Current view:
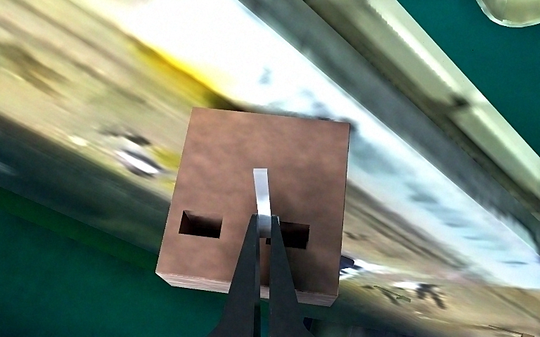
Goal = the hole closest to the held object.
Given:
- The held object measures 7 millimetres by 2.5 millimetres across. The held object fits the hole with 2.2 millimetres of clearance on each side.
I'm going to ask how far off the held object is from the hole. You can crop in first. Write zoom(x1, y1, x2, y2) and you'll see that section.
zoom(210, 150, 340, 280)
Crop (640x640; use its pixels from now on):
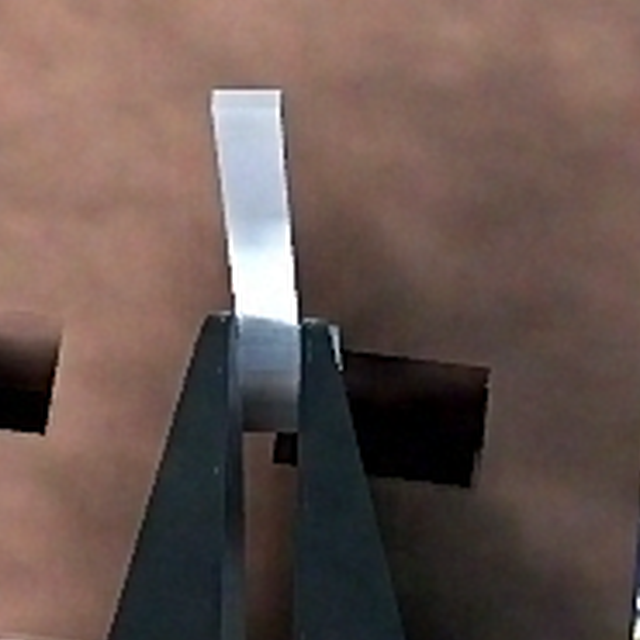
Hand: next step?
Tilt the held object's rear end 12 degrees toward the viewer, pivoting on its leading end. Roll it 6 degrees clockwise, as seen from its rear end. Move the held object 5.8 mm to the right. Then guide it straight in.
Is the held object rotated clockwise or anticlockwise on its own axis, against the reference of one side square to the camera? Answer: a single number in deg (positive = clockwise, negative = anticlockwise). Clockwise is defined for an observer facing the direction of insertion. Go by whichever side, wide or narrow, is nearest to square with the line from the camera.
7
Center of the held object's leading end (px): (276, 411)
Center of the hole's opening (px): (382, 415)
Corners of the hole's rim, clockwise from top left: (288, 343), (490, 367), (478, 488), (271, 462)
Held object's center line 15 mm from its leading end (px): (261, 266)
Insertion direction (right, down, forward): [0.02, 0.40, 0.92]
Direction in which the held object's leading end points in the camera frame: [0.04, 0.58, 0.81]
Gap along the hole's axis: 3.5 mm
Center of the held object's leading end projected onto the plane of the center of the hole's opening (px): (277, 428)
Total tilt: 12 degrees
